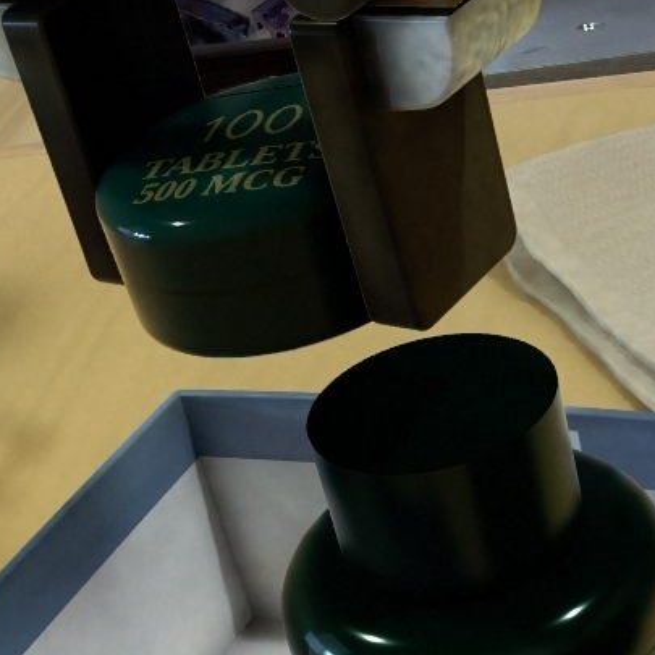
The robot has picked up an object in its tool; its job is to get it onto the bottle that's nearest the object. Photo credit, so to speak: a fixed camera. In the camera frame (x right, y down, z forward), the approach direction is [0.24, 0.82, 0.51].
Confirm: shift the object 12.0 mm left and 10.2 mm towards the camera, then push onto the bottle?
No. That move goes the wrong way. Move the object 12.0 mm right and 10.2 mm towards the camera. Then slide it straight on.
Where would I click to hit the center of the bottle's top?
(430, 400)
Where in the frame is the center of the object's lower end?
(294, 271)
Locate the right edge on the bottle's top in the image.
(556, 367)
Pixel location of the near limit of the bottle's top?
(451, 467)
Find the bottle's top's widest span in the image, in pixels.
256 px
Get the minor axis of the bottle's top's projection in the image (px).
131 px
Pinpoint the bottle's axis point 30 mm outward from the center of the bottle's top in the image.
(375, 177)
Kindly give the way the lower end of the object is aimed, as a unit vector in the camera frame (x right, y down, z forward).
[0.27, 0.81, 0.52]
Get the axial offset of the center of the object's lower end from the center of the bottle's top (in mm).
16.4 mm
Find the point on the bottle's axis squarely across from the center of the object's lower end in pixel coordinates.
(401, 282)
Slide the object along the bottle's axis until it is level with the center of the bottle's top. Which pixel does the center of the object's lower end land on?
(326, 384)
